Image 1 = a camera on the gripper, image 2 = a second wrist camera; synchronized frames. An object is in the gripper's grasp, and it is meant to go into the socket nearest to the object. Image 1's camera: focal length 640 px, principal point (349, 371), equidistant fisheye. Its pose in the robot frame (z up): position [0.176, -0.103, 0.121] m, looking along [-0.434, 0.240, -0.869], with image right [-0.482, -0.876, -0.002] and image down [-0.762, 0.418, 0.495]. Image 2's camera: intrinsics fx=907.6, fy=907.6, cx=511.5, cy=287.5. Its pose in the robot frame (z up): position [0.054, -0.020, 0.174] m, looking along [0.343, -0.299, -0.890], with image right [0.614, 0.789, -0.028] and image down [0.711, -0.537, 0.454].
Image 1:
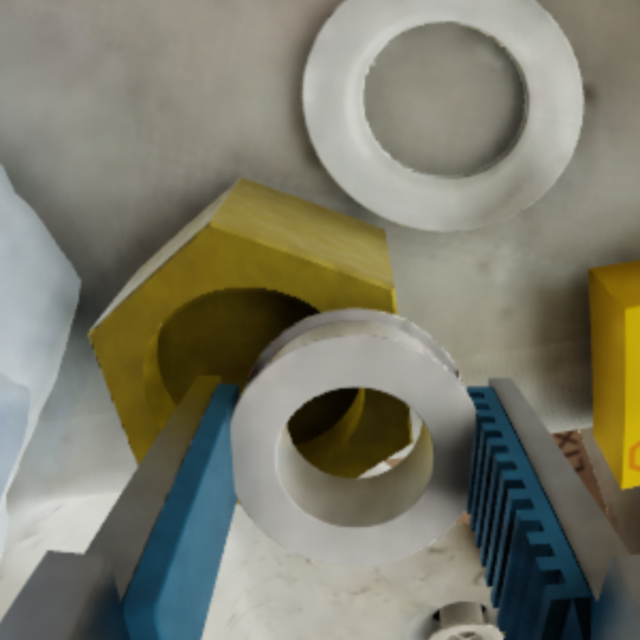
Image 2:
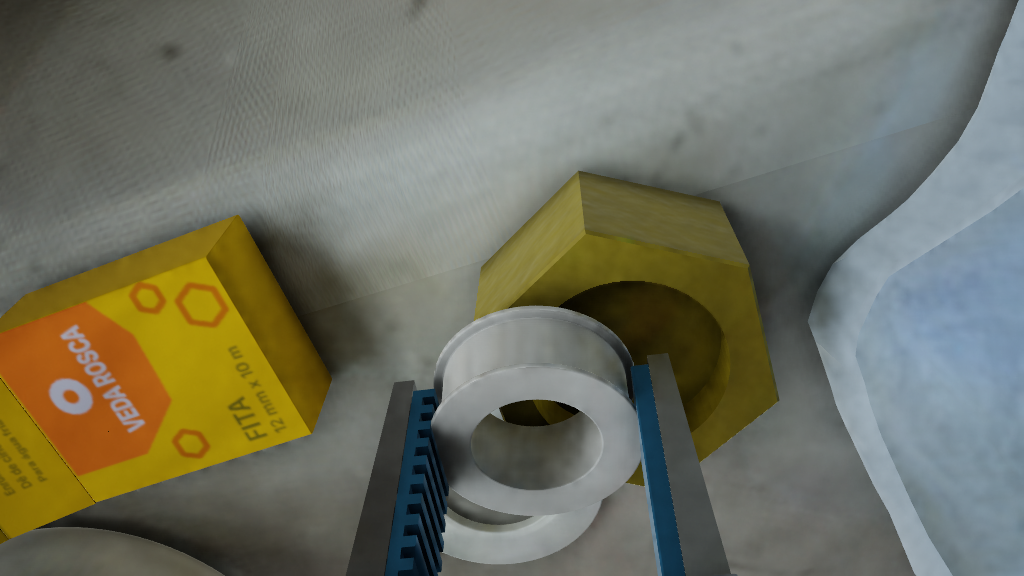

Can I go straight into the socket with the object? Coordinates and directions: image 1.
Not yet. Swing the object's tail end 11° further from the camera, pivoting on its leading end. Move the object 17.3 mm to the left. Then guide it straight in.
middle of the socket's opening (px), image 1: (251, 391)
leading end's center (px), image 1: (354, 418)
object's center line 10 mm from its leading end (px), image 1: (354, 444)
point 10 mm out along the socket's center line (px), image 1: (243, 425)
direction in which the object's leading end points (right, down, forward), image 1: [0.00, -0.33, 0.95]
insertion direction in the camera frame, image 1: [0.00, -0.50, 0.87]
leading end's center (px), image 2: (534, 383)
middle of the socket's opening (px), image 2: (627, 371)
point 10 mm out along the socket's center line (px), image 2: (632, 402)
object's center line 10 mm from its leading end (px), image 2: (535, 423)
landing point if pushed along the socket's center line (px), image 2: (534, 371)
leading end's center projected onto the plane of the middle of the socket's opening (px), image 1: (354, 404)

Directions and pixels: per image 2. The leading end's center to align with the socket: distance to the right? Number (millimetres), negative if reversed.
17.2

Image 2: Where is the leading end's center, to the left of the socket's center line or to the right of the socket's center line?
left
